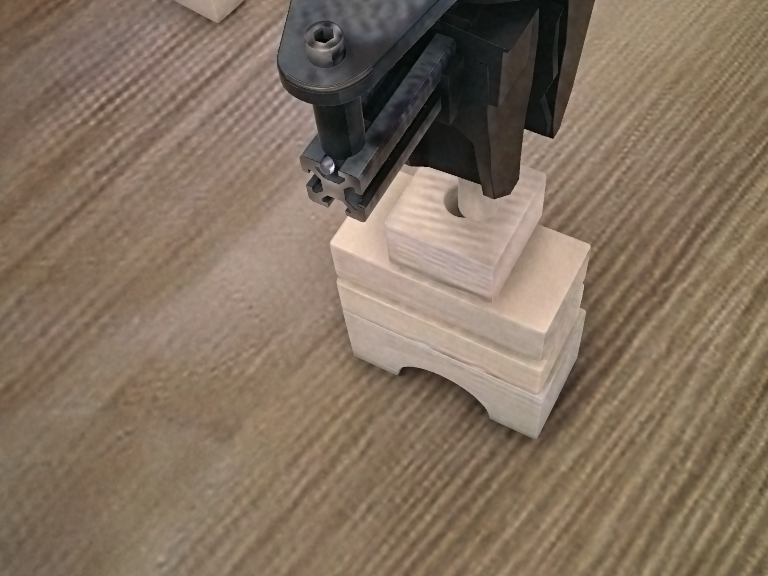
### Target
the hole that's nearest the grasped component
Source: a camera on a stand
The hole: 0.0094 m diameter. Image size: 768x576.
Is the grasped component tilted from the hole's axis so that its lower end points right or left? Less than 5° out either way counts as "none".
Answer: none

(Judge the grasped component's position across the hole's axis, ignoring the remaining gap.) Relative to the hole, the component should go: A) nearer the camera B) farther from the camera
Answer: B

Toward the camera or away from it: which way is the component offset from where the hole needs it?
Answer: Toward
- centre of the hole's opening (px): [464, 199]
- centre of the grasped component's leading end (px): [478, 205]
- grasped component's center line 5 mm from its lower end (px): [478, 192]
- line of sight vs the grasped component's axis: 36°

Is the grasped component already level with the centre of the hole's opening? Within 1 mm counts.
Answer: no
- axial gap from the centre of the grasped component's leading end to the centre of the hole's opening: 5 mm
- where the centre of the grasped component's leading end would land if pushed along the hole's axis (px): [478, 218]
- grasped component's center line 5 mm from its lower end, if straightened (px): [478, 192]
